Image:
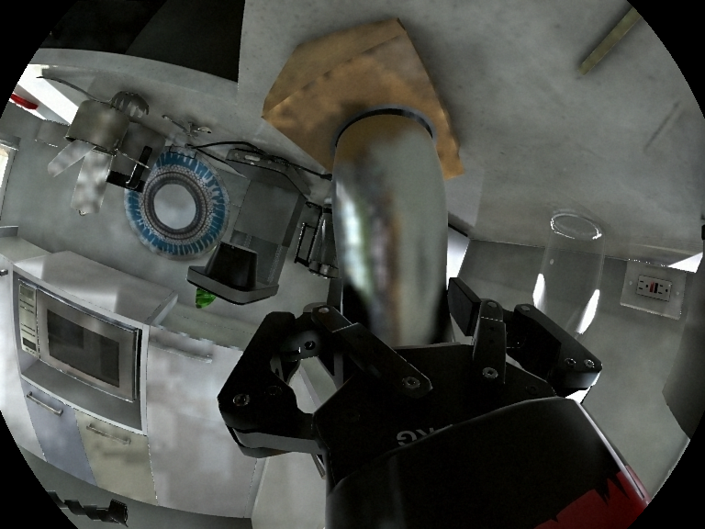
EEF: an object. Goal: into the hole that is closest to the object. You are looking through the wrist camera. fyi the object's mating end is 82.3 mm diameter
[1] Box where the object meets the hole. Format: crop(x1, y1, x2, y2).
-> crop(220, 40, 600, 420)
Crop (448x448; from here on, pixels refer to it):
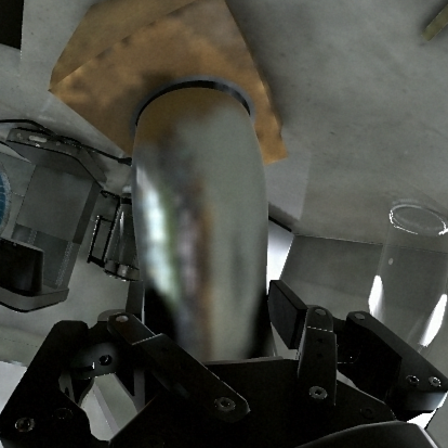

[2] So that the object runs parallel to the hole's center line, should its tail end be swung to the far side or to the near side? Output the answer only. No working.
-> Near side

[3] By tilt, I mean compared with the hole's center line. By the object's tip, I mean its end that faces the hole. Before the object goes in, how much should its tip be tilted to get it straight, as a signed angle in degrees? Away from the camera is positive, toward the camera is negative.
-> +3°

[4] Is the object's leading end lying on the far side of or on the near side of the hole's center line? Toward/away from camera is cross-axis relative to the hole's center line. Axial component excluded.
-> Near side

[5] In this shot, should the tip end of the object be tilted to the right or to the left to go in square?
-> It should be tilted to the left.

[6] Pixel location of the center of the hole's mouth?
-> (193, 126)

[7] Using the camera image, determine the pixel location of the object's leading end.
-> (194, 125)

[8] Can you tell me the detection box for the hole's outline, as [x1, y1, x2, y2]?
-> [135, 80, 250, 161]

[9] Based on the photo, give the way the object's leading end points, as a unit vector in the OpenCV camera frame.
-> [0.00, -0.97, 0.25]

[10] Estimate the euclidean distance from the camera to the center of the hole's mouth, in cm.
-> 23.8 cm

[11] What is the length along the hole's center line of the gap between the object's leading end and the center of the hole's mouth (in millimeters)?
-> 6.7 mm

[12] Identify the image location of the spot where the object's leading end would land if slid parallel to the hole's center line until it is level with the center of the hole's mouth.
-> (192, 118)

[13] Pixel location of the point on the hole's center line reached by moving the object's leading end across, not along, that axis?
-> (195, 132)

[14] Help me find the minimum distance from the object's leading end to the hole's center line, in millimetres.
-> 8.1 mm
